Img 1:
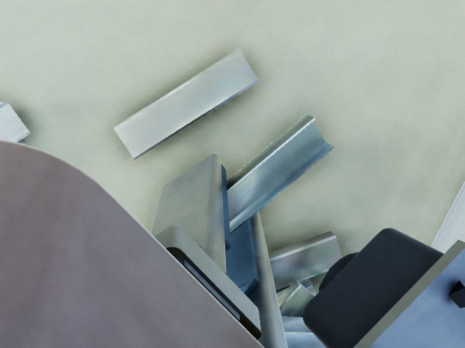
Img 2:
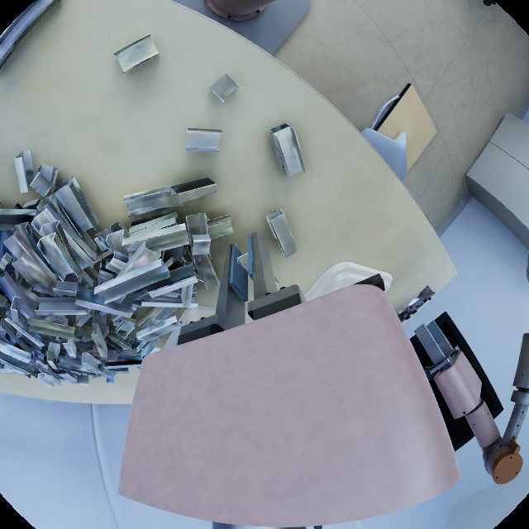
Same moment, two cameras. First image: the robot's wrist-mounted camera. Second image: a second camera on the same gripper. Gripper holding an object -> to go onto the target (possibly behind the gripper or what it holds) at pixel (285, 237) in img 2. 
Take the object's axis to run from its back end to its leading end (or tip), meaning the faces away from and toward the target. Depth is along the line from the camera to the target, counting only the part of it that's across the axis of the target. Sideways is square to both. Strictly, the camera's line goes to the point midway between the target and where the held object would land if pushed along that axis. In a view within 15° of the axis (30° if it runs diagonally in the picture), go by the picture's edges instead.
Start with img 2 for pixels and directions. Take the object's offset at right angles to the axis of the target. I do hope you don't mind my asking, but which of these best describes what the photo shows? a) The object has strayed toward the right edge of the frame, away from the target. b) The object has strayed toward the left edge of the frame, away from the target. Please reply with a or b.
b

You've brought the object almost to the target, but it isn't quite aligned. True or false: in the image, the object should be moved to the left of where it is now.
False

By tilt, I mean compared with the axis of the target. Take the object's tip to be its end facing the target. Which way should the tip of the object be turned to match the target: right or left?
Left

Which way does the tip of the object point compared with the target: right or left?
Right

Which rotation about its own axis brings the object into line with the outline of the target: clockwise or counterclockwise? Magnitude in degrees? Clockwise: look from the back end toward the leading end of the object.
7° clockwise

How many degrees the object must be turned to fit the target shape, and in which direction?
7° clockwise

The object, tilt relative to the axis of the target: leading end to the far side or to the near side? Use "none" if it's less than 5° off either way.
none

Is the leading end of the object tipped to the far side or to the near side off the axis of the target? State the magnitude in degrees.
3° to the near side

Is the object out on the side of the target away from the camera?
Yes

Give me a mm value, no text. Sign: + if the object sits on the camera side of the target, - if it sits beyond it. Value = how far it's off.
-5
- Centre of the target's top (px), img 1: [187, 104]
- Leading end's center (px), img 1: [255, 178]
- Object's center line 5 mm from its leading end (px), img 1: [260, 183]
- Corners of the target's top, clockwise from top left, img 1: [112, 128], [239, 47], [260, 82], [135, 161]
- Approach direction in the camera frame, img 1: [-0.13, -0.18, 0.97]
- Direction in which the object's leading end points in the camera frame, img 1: [-0.28, -0.31, 0.91]
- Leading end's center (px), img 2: [259, 269]
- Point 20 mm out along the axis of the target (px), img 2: [296, 254]
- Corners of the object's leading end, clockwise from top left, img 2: [236, 257], [251, 251], [278, 279], [265, 284]
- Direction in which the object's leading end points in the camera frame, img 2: [-0.19, -0.81, 0.56]
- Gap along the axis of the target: 12 mm
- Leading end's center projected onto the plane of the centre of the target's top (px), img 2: [254, 259]
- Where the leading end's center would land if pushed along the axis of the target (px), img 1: [249, 172]
